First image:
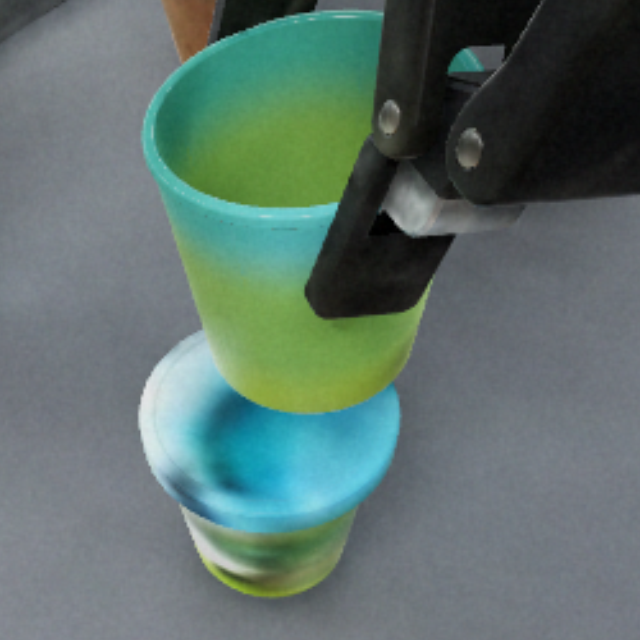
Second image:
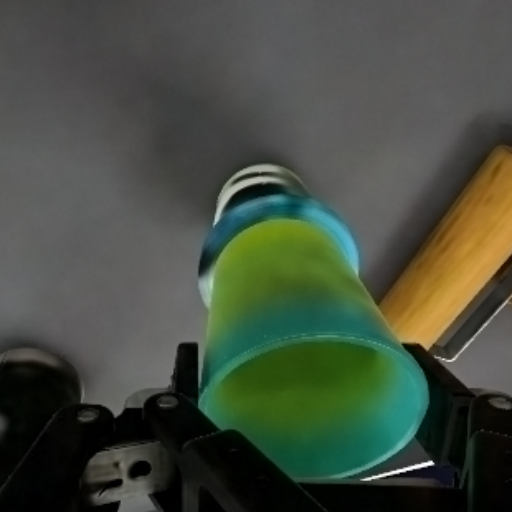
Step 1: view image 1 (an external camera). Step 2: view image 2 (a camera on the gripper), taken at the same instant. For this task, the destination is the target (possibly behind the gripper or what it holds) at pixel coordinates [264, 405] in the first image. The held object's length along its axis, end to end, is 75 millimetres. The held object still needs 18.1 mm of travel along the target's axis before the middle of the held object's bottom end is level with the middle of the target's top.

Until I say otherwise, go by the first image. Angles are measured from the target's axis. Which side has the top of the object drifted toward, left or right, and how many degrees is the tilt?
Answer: Left, 2°
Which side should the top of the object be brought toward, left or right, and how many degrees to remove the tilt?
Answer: Right, 2°
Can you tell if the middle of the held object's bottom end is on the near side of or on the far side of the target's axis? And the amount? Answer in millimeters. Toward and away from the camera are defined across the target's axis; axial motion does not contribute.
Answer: Far side, 9 mm
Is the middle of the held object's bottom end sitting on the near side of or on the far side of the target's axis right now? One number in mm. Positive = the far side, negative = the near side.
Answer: 9
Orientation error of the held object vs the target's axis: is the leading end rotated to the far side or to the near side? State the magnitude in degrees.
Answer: Far side, 1°
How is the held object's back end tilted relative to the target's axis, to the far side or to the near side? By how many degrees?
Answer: Near side, 1°
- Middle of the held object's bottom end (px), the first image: (308, 340)
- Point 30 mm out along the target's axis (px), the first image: (262, 336)
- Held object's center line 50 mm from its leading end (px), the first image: (305, 198)
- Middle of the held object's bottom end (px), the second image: (277, 273)
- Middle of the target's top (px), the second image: (277, 279)
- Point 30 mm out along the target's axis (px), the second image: (286, 319)
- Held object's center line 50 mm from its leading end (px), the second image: (295, 359)
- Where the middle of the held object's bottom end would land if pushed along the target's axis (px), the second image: (272, 251)
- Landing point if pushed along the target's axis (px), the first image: (306, 381)
